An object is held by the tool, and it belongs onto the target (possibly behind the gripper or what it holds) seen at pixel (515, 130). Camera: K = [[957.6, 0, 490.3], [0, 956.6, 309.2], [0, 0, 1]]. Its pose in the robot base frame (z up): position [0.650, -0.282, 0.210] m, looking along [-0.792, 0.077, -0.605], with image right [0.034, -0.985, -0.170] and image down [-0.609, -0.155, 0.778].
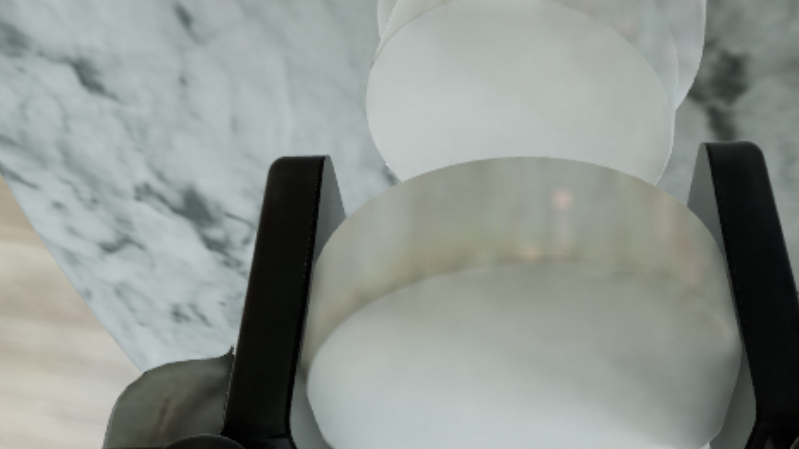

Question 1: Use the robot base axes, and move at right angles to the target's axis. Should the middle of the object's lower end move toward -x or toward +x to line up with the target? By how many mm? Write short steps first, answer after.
Move to the right ≈ -4.8 mm, along [-0.09, -1.00, 0.00]
Move further from the camera ≈ -0.8 mm, along [-1.00, 0.09, 0.00]
x: -4.8 × -0.09 + -0.8 × -1.0 = 1.2 mm
Answer: +x, 1.2 mm

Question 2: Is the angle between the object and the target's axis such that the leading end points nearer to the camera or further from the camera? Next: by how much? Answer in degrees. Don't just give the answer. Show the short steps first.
If it were straight, the object would be seen about 52° from end-on
It's seen about 51° from end-on
Its back end leans 52 - 51 = 1° nearer to the camera, so its leading end points further from the camera
Answer: Further, 1 degree

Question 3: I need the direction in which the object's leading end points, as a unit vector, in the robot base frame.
[-0.02, 0.18, -0.98]

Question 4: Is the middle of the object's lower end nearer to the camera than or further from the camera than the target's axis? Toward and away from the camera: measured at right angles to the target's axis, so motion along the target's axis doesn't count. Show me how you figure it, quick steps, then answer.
Leading end at (518, 309), target at (515, 130)
Gap along the axis ≈ 27.9 mm
Pushed straight on, it lands at (550, 143)
Its miss has a component of 4.8 px further from the camera
Scale that way ≈ 5.77 px/mm
Offset = 4.8 / 5.77 = 0.8 mm
Answer: Further

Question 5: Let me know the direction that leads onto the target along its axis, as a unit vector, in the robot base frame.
[0.00, 0.00, -1.00]

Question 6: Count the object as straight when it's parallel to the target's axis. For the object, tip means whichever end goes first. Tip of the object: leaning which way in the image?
Left

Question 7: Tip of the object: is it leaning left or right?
Left.

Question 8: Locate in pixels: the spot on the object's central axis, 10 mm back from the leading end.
(520, 382)

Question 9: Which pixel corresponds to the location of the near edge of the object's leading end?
(553, 156)

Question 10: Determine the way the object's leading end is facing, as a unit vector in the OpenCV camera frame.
[-0.01, -0.78, 0.63]

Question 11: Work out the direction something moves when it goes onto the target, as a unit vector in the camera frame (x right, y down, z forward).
[0.17, -0.78, 0.61]
